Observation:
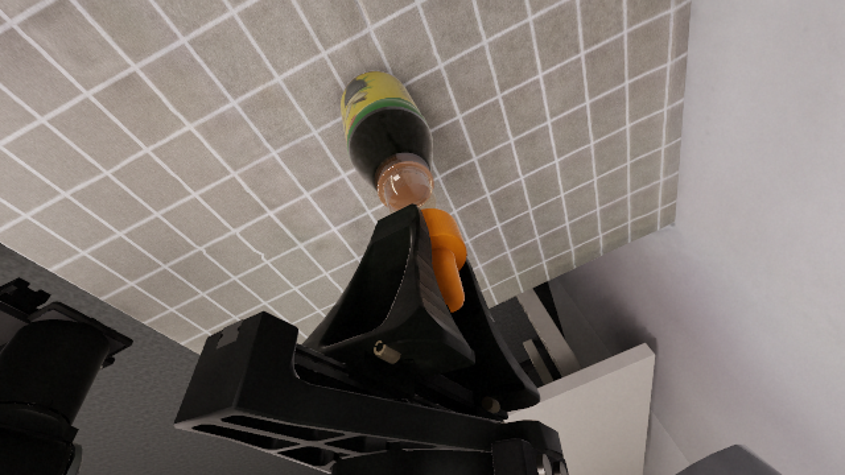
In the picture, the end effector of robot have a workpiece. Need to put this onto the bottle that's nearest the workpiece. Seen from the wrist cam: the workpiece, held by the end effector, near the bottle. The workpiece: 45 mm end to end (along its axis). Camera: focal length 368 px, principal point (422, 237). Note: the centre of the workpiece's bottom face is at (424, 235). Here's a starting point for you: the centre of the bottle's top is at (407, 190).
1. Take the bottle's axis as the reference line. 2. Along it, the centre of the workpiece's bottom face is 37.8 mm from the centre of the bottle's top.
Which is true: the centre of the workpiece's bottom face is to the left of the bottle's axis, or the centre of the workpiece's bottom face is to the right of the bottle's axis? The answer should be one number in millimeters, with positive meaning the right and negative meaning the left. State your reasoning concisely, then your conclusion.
Leading end at (424, 235), bottle at (407, 190)
Gap along the axis ≈ 37.8 mm
Pushed straight on, it lands at (408, 193)
Its miss has a component of 0.6 px to the right
Scale that way ≈ 1.84 px/mm
Offset = 0.6 / 1.84 = 0.3 mm
Answer: +0.3
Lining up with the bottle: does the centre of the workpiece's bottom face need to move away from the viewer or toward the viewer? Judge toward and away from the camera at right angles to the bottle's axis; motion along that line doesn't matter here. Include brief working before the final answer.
Leading end at (424, 235), bottle at (407, 190)
Gap along the axis ≈ 37.8 mm
Pushed straight on, it lands at (408, 193)
Its miss has a component of 2.8 px away from the viewer
Scale that way ≈ 1.54 px/mm
Offset = 2.8 / 1.54 = 1.8 mm
Answer: toward
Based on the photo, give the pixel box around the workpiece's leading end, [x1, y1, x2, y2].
[391, 207, 457, 260]
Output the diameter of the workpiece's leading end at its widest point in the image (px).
67 px
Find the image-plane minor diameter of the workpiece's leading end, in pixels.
51 px
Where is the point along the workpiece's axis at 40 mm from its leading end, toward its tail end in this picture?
(449, 298)
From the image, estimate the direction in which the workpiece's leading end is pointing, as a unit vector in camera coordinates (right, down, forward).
[-0.24, -0.62, 0.75]
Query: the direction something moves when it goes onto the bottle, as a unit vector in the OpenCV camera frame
[-0.23, -0.62, 0.75]
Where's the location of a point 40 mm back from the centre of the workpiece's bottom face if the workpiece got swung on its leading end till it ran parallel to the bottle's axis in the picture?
(448, 298)
